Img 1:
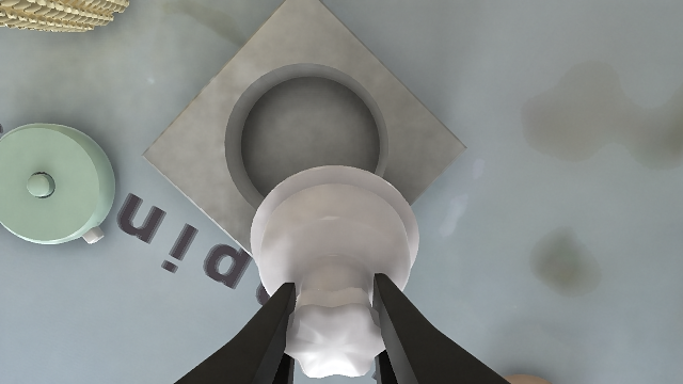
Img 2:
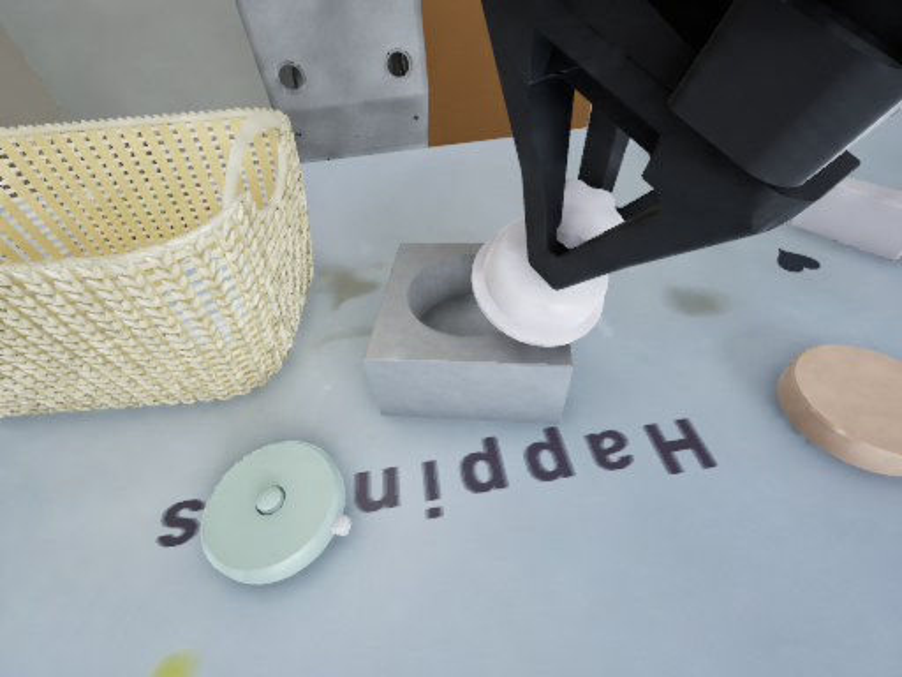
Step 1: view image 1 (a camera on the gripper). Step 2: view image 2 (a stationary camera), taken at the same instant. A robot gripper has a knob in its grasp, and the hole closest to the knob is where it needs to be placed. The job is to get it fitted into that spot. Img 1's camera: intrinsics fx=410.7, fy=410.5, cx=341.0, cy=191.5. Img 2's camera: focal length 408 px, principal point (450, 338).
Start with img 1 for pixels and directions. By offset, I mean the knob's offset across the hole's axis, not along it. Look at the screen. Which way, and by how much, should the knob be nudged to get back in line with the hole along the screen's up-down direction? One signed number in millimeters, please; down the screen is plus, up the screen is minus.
-29 mm
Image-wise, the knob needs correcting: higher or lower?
Higher
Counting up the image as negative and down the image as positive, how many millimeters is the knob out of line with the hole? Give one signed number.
+29 mm
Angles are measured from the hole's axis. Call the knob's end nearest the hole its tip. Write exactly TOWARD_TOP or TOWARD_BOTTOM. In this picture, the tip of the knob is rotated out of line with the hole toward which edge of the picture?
TOWARD_TOP
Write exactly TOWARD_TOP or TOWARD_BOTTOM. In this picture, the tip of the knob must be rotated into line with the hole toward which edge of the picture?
TOWARD_BOTTOM
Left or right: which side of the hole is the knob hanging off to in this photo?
right
